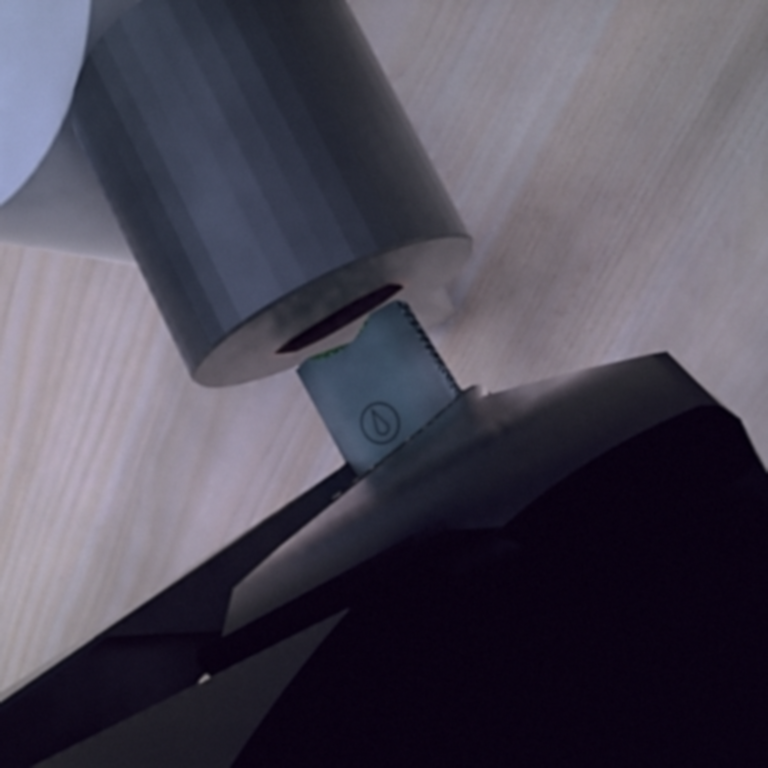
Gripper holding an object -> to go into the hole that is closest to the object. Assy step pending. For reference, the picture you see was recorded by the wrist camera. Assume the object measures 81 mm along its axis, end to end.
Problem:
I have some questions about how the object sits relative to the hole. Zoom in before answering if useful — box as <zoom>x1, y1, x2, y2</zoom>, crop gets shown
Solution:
<zoom>240, 280, 490, 530</zoom>
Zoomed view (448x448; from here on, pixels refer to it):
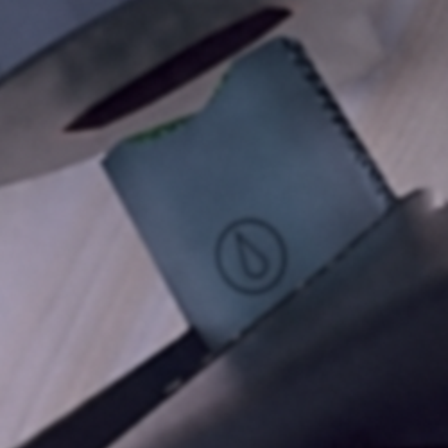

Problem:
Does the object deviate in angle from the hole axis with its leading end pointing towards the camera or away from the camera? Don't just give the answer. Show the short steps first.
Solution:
If it were straight, the object would be seen about 80° from end-on
It's seen about 76° from end-on
Its back end leans 80 - 76 = 4° towards the camera, so its leading end points away from the camera
Answer: away

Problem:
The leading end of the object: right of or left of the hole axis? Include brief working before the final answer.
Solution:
Leading end at (199, 102), hole at (177, 72)
Gap along the axis ≈ 3.6 mm
Pushed straight in, it lands at (184, 71)
Its miss has a component of 6.5 px right
Scale that way ≈ 9.66 px/mm
Offset = 6.5 / 9.66 = 0.7 mm
Answer: right

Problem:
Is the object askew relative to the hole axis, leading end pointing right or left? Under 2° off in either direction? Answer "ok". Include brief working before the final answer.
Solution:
Leading end at (199, 102)
20 mm back along its center line: (296, 269)
If it were straight, that would be at (286, 275)
The difference has a component of 11.4 px right
At about 9.83 px/mm, that's 11.4 / 9.83 = 1.2 mm
Its back end leans asin(1.2 / 20) = 3° that way, so its leading end points left
Answer: left
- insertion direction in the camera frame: [-0.45, -0.89, 0.08]
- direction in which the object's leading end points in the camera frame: [-0.50, -0.86, 0.14]
